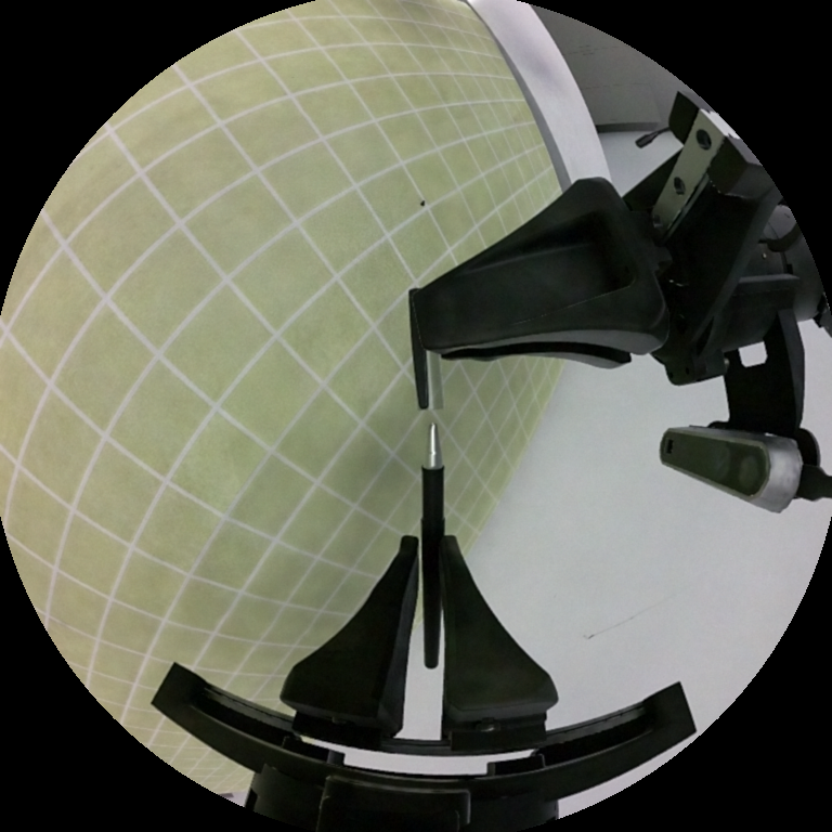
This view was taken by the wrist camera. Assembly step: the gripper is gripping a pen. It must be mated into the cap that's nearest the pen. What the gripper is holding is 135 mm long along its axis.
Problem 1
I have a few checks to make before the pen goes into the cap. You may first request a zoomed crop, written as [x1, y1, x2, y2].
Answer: [370, 390, 480, 500]
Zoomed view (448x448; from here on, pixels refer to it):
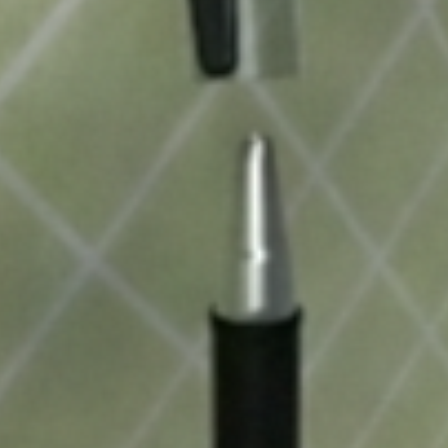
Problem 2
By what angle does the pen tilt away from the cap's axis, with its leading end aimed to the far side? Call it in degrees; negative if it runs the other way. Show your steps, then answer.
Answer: If it were straight, the pen would be seen about 91° from end-on
It's seen about 99° from end-on
Its rear end leans 99 - 91 = 8° to the far side, so its leading end points to the near side
Final answer: -8
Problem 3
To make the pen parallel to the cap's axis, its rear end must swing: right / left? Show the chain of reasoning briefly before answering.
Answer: Leading end at x=254, y=136
20 mm back along its center line: x=255, y=358
If it were straight, that would be at x=271, y=367
The difference has a component of 15.5 px left
At about 11.51 px/mm, that's 15.5 / 11.51 = 1.3 mm
Its rear end leans asin(1.3 / 20) = 4° that way, so its leading end points right
Final answer: right
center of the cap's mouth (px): x=247, y=80
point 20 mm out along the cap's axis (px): x=265, y=314
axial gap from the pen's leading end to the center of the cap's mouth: 4.8 mm
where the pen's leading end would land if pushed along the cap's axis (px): x=249, y=80
